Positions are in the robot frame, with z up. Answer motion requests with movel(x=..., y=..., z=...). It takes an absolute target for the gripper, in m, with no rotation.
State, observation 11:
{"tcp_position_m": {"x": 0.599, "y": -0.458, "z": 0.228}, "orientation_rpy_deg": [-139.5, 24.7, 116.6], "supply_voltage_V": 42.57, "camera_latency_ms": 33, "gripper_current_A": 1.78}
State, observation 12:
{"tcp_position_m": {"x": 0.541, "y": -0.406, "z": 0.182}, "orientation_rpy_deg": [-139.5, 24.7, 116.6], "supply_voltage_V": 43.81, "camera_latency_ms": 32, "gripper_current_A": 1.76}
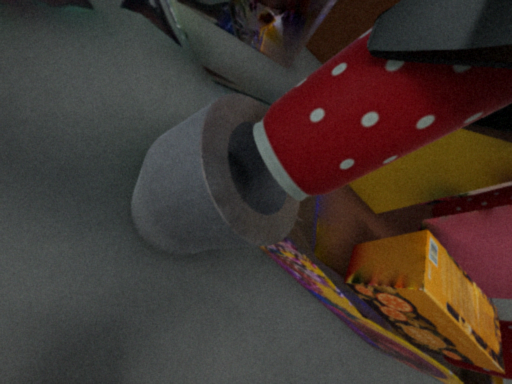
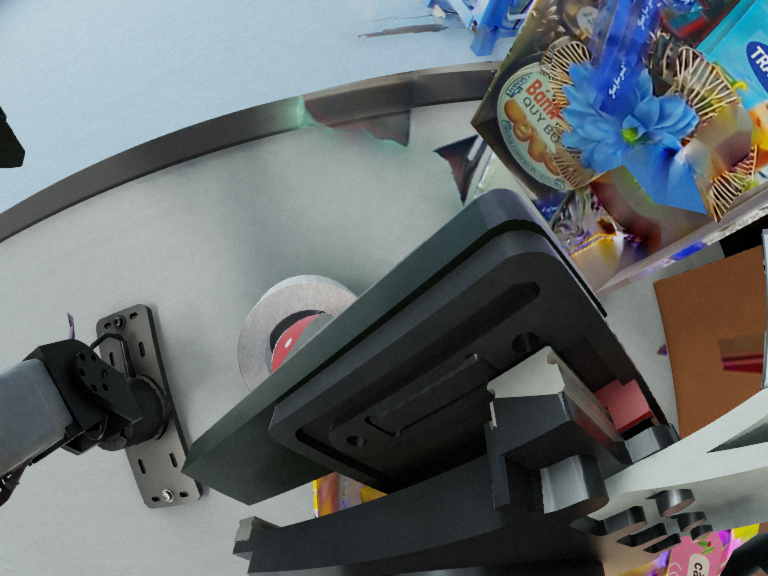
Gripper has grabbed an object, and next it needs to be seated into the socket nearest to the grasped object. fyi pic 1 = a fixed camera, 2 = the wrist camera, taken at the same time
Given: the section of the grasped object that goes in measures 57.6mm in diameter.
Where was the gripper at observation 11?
{"x": 0.599, "y": -0.458, "z": 0.228}
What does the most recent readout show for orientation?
[-139.5, 24.7, 116.6]
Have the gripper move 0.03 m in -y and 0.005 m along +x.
movel(x=0.546, y=-0.436, z=0.182)
